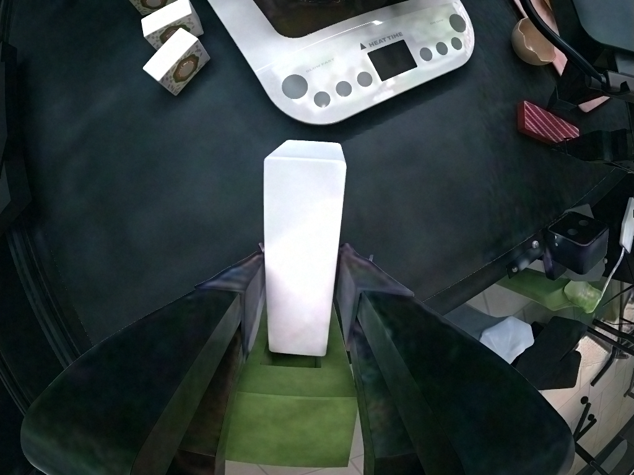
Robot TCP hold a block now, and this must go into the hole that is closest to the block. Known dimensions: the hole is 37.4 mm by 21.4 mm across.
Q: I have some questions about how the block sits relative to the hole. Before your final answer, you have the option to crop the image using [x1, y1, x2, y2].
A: [110, 95, 490, 475]
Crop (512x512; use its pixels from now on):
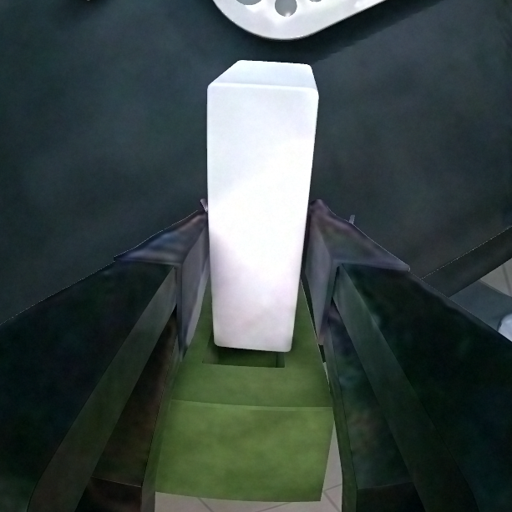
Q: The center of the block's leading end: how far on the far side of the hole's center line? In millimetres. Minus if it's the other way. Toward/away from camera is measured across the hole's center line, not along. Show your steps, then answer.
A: Leading end at (257, 305), hole at (246, 334)
Gap along the axis ≈ 8.4 mm
Pushed straight in, it lands at (256, 330)
Its miss has a component of 4.9 px further from the camera
Scale that way ≈ 1.43 px/mm
Offset = 4.9 / 1.43 = 3.4 mm
So: +3.4
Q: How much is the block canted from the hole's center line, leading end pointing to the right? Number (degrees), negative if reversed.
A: 0
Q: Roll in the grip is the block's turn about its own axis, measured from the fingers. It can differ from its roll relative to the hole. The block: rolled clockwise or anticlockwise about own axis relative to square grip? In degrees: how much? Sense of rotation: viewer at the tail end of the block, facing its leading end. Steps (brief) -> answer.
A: Across its leading end, its midline runs from (224, 302) to (291, 308)
Square in the fingers, that would run from (223, 303) to (291, 306)
So it's rolled about 4° clockwise
So: Clockwise, 4°
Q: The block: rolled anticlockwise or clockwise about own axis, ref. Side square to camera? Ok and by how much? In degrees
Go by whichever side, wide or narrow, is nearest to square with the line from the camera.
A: Clockwise, 3°
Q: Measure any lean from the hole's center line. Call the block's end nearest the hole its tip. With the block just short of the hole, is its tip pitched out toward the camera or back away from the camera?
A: Back away from the camera
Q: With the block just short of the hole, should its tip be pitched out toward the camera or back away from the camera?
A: Out toward the camera
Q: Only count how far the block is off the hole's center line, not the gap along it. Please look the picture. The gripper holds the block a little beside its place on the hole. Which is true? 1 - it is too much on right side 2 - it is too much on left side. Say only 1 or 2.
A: 1
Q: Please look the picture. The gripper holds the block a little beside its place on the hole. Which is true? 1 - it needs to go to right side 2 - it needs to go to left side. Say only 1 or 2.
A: 2
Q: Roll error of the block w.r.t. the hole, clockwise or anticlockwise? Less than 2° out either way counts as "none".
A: Clockwise
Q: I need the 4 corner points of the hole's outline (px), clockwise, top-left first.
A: (218, 308), (280, 312), (285, 367), (201, 363)
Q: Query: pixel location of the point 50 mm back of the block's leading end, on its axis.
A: (265, 147)
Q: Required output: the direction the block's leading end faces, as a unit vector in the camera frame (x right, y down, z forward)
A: [-0.06, 0.90, 0.43]
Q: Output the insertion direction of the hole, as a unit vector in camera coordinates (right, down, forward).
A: [-0.05, 0.99, 0.10]
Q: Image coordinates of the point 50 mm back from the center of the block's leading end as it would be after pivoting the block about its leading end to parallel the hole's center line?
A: (265, 137)
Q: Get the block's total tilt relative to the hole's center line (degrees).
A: 20°
